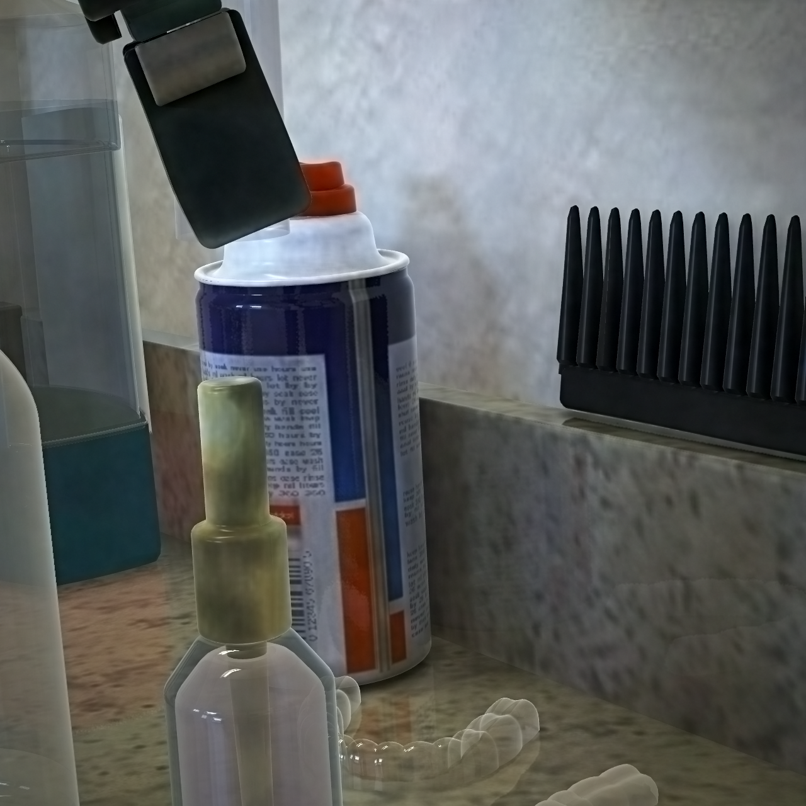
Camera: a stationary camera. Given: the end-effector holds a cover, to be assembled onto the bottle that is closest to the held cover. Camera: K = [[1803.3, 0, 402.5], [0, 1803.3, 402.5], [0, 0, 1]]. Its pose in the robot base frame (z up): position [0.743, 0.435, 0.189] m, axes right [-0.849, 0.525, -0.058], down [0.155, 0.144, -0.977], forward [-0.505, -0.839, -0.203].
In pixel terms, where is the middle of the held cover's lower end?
(233, 235)

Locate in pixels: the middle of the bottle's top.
(229, 381)

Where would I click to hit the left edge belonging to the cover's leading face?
(175, 238)

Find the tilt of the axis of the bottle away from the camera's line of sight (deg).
79°

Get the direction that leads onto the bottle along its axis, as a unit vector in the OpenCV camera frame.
[0.06, 0.98, 0.20]

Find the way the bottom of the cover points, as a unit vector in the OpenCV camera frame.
[0.04, 0.98, 0.21]

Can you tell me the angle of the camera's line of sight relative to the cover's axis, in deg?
83°

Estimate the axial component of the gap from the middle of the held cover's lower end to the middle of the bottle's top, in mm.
26.7 mm

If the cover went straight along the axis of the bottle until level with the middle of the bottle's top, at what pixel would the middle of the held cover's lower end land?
(244, 376)

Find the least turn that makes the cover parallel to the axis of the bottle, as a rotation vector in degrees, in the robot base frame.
[1, 1, 0]

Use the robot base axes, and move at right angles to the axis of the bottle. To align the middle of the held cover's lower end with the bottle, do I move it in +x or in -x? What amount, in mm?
+x, 4.0 mm

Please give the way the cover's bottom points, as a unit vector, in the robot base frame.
[0.01, -0.02, -1.00]

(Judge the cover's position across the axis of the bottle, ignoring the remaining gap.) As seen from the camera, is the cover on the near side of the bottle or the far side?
far

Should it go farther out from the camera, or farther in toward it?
Farther in toward the camera, 3.3 mm.

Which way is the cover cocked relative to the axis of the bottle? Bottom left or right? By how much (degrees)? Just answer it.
Left, 1°

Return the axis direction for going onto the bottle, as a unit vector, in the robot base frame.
[0.00, 0.00, -1.00]

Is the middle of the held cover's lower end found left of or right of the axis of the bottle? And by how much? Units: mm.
Right, 2.8 mm
